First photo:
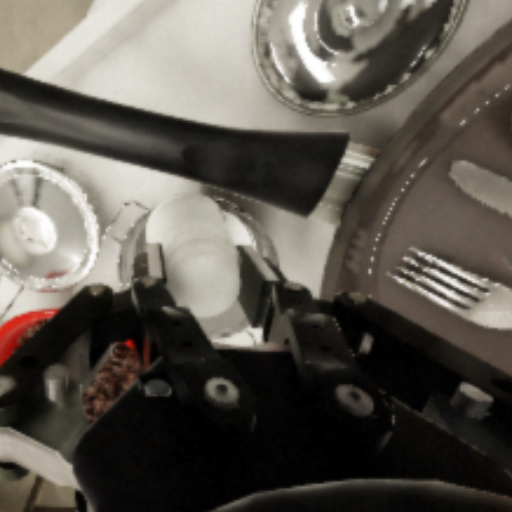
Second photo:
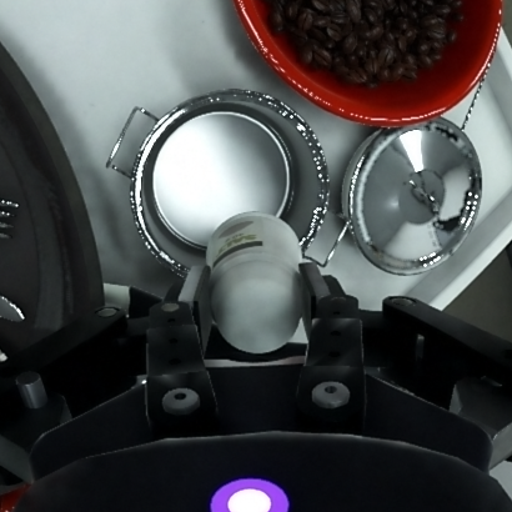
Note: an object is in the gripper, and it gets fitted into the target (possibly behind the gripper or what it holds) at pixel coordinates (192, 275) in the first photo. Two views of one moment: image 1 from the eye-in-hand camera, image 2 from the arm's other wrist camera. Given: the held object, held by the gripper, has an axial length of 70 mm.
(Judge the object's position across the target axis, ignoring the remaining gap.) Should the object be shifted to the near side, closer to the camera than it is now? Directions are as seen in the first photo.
No
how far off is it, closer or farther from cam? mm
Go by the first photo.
closer, 30 mm
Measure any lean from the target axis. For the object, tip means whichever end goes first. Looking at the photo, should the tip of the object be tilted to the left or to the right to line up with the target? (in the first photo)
To the right.
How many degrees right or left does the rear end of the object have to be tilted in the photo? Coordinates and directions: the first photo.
13° left.
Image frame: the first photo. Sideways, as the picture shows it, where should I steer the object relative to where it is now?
Further right
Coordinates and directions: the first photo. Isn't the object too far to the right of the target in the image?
No
